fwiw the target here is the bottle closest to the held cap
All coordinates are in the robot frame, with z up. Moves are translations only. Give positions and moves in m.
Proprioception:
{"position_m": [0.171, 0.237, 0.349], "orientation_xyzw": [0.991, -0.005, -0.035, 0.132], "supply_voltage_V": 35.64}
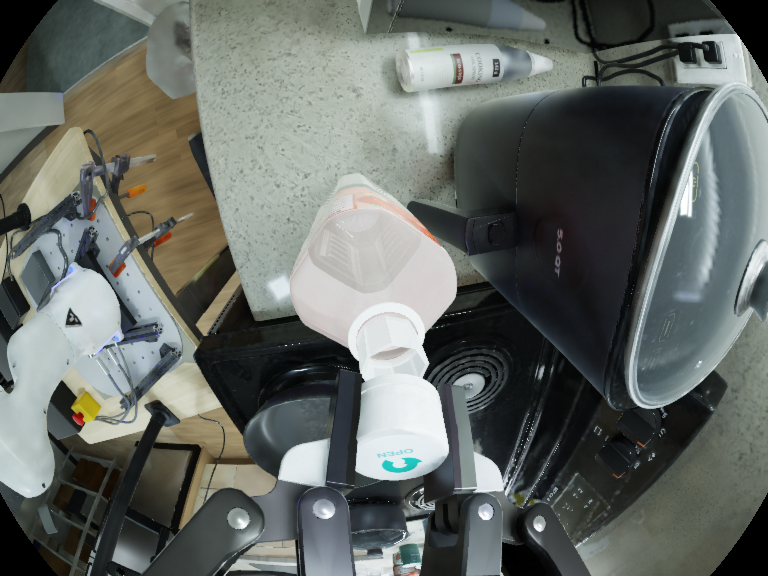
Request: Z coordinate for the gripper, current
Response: 0.349 m

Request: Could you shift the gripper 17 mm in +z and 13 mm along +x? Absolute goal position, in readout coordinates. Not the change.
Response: [0.184, 0.237, 0.366]
